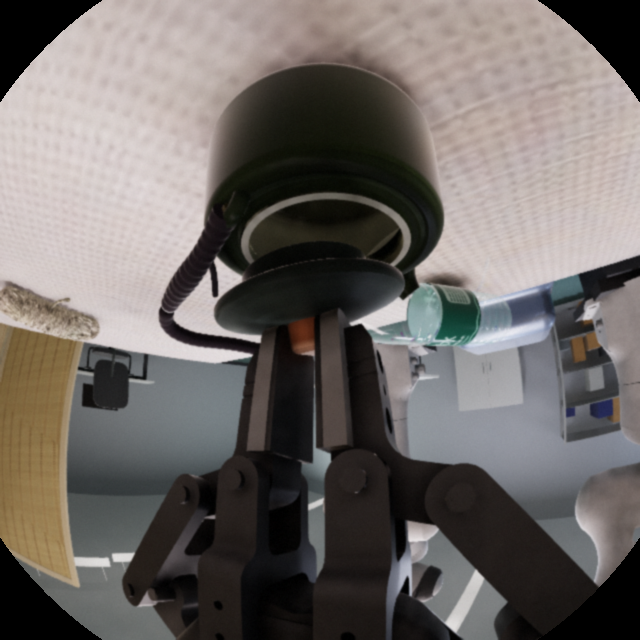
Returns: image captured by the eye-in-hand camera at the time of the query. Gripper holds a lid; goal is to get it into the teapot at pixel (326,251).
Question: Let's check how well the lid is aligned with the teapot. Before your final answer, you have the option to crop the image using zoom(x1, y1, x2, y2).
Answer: zoom(130, 10, 500, 380)
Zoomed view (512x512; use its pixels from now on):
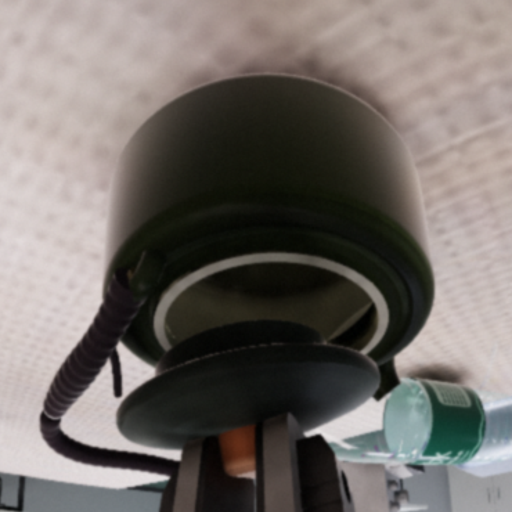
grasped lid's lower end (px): (241, 364)
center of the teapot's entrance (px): (271, 334)
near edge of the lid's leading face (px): (237, 320)
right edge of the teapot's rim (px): (375, 335)
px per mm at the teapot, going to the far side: 2.1
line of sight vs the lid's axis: 66 degrees
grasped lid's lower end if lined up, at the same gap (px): (273, 363)
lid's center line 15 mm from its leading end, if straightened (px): (242, 423)
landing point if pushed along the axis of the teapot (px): (241, 335)
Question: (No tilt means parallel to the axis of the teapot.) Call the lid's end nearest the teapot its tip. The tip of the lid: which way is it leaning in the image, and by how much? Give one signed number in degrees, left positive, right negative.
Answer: 9°
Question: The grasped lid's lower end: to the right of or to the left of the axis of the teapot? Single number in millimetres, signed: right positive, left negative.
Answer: -7.7
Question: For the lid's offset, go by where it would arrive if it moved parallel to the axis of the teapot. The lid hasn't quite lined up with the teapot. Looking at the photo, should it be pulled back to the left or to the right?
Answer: It should be pulled back to the right.
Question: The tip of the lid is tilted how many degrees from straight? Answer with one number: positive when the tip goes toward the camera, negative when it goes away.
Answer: +3°
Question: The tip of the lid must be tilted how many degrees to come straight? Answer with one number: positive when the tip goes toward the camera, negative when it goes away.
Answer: -3°
